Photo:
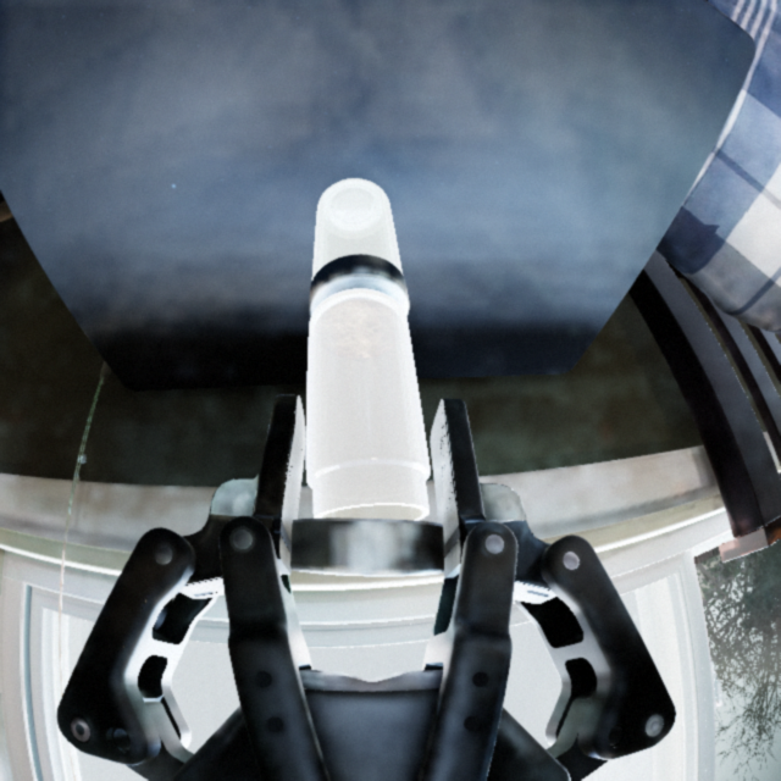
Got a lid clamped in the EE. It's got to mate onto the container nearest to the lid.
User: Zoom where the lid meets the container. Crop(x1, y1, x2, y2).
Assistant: crop(240, 350, 540, 650)
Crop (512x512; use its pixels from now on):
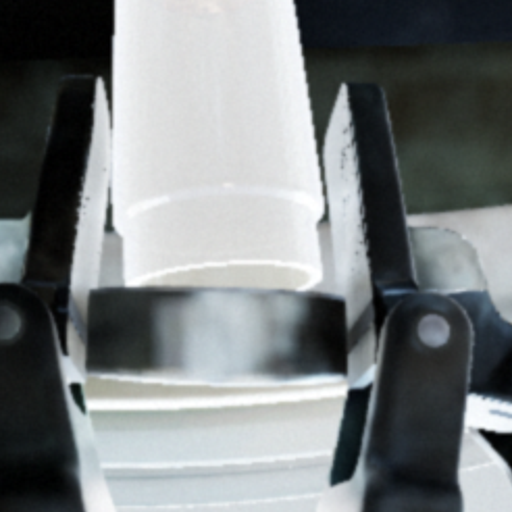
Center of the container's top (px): [224, 287]
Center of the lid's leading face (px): [215, 300]
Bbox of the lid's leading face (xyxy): [83, 285, 348, 310]
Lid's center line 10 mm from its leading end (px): [214, 359]
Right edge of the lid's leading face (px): [346, 300]
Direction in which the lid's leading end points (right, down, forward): [0.01, -0.90, 0.43]
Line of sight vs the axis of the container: 76.8 degrees
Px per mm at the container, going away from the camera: 1.2
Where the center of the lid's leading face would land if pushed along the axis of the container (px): [213, 265]
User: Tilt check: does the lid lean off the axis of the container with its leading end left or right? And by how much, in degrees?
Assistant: 5.2 degrees right
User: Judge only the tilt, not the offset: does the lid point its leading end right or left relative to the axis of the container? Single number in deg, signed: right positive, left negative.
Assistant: 5.2
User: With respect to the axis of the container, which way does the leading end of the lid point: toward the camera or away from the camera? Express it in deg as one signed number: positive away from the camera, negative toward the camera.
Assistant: -7.0
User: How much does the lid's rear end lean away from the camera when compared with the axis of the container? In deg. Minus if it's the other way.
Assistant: 7.0
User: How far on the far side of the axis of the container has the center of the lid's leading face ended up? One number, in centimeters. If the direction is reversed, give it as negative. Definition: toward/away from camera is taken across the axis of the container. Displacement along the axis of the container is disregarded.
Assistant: -1.7
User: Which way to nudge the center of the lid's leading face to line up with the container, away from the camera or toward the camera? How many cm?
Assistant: 1.7 cm away
